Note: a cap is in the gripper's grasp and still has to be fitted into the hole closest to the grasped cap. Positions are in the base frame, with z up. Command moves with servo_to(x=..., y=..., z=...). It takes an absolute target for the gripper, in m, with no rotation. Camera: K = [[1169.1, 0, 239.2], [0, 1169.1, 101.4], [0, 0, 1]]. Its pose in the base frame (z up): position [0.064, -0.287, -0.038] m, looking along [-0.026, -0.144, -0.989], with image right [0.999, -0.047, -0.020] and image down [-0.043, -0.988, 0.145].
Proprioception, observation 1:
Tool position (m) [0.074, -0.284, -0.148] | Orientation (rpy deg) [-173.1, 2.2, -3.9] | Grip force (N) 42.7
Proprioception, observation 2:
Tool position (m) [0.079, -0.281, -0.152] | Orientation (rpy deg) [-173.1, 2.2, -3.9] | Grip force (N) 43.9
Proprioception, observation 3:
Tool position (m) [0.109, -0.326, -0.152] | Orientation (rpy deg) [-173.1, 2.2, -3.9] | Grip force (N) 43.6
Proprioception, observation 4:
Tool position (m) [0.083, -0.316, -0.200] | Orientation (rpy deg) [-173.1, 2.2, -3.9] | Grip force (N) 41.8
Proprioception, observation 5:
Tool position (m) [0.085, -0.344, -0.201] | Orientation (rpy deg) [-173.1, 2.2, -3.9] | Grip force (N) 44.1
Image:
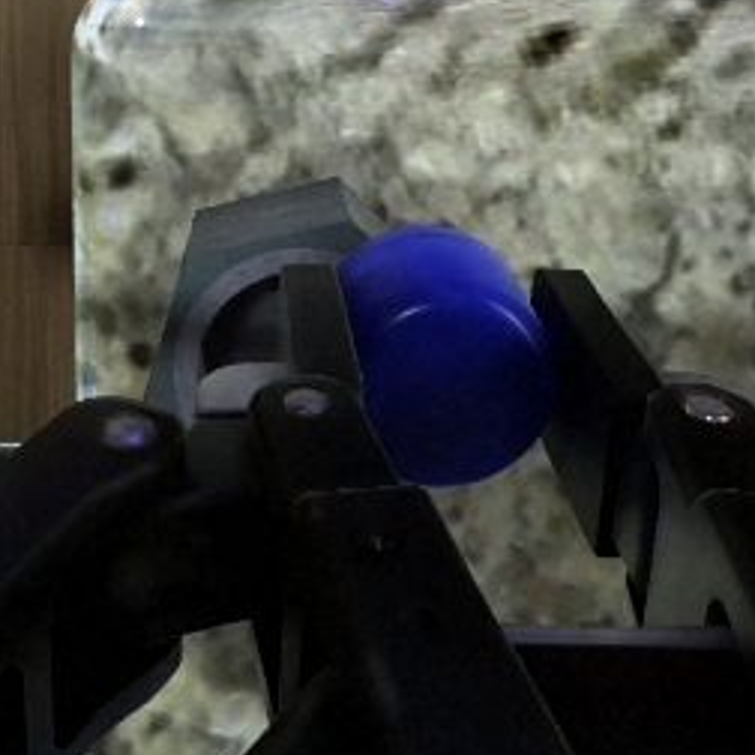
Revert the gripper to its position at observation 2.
servo_to(x=0.079, y=-0.281, z=-0.152)
